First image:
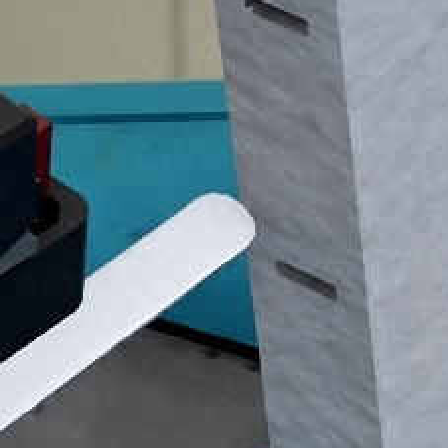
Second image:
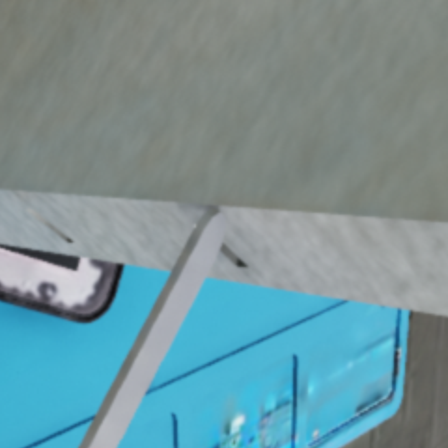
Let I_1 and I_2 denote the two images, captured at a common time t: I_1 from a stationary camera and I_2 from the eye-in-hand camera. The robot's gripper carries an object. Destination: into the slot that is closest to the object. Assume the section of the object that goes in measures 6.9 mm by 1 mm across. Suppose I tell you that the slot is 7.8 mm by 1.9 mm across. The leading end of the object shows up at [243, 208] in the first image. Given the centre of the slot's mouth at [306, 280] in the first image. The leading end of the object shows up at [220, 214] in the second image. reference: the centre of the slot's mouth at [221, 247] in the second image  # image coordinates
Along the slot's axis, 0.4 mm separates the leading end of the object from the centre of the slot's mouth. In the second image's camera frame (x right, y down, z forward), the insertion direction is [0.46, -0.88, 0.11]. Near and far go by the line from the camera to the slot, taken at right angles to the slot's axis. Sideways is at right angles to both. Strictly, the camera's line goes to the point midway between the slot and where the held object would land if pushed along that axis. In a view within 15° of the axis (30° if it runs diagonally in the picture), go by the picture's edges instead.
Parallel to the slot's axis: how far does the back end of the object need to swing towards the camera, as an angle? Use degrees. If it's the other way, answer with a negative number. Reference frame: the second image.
+1
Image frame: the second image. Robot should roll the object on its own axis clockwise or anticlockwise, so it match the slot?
anticlockwise
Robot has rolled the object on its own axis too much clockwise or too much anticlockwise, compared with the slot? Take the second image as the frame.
clockwise
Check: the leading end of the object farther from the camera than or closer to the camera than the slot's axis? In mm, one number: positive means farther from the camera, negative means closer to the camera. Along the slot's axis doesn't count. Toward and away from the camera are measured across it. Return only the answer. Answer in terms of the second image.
-9.1
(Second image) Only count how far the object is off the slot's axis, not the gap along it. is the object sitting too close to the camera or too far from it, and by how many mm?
too close to the camera, 9.1 mm
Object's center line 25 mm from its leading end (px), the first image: [59, 344]
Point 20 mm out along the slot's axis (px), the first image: [162, 387]
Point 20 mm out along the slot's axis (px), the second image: [131, 423]
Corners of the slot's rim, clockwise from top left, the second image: [192, 225], [206, 226], [249, 268], [236, 266]
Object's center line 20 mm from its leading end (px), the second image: [118, 409]
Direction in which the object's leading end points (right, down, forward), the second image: [0.46, -0.88, 0.10]
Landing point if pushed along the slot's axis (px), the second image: [222, 210]
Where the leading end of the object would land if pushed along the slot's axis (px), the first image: [246, 206]
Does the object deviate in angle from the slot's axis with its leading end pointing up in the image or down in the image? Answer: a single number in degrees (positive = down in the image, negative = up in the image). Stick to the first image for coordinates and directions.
-1
